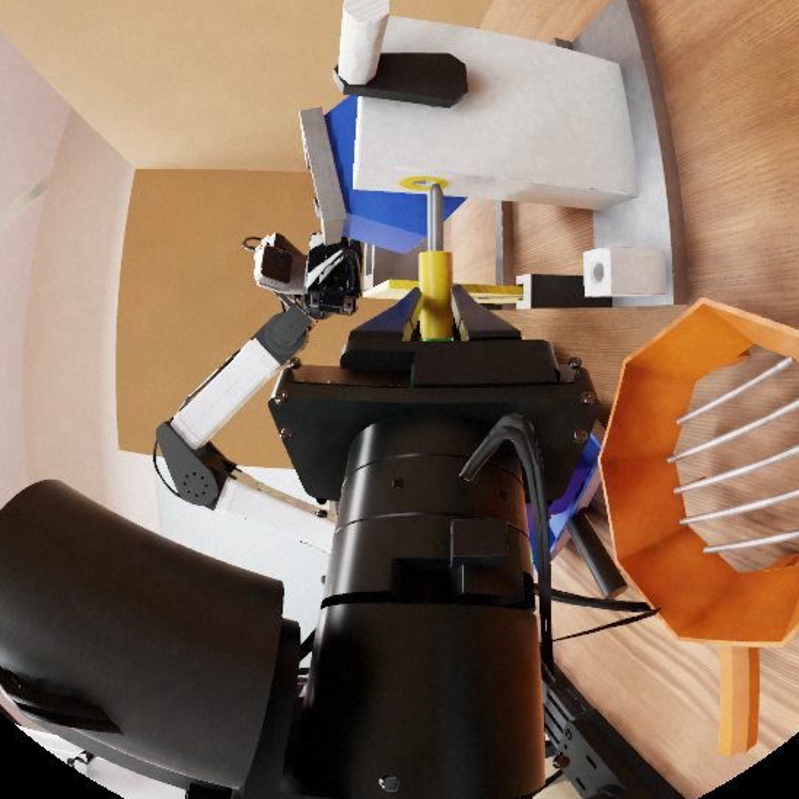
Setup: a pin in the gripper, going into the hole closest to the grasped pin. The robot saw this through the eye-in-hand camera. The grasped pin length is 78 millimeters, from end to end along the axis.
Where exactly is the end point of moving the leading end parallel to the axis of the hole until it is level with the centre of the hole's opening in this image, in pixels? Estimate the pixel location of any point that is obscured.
(435, 182)
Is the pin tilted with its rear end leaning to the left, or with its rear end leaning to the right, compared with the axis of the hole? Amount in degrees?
right, 1°
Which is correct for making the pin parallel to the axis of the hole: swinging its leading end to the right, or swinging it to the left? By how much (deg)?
right, 1°
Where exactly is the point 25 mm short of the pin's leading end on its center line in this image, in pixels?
(435, 231)
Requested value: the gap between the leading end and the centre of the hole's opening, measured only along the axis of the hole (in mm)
1 mm
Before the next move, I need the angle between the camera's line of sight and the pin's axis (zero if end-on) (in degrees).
72°
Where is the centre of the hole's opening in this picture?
(423, 183)
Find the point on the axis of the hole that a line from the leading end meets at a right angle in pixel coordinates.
(423, 185)
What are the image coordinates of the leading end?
(435, 184)
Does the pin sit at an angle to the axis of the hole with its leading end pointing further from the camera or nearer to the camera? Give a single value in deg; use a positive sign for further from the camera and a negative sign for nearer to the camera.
1
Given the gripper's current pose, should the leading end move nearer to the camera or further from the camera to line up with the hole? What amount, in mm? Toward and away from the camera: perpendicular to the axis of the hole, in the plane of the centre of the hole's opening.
Unclear from this view: somewhere between 2 mm nearer and 9 mm further. A closer look or another angle would help.
